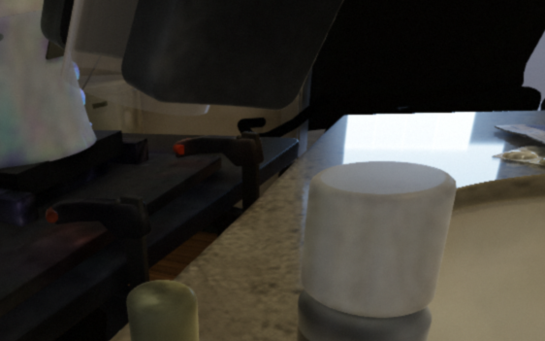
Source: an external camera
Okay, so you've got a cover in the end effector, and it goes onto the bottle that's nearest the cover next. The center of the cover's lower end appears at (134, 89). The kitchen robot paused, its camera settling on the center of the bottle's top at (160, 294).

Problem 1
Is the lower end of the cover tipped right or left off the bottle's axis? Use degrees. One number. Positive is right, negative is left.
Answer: -21

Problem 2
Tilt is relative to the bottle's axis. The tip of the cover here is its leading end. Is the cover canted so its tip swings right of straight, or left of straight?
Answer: Left

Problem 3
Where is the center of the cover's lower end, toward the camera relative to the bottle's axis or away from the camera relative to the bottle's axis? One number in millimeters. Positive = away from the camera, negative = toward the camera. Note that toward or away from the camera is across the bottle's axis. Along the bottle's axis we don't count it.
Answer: -1

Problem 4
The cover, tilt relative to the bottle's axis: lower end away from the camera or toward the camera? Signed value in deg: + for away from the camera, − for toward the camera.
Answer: 5

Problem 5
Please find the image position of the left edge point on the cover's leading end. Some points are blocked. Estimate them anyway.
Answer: (60, 72)

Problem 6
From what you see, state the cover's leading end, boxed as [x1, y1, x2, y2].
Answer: [60, 67, 208, 116]

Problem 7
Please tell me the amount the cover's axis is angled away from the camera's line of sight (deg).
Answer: 79

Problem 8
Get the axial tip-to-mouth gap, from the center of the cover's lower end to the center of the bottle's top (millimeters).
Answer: 34

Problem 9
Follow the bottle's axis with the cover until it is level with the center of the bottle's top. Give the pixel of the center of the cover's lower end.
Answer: (152, 297)
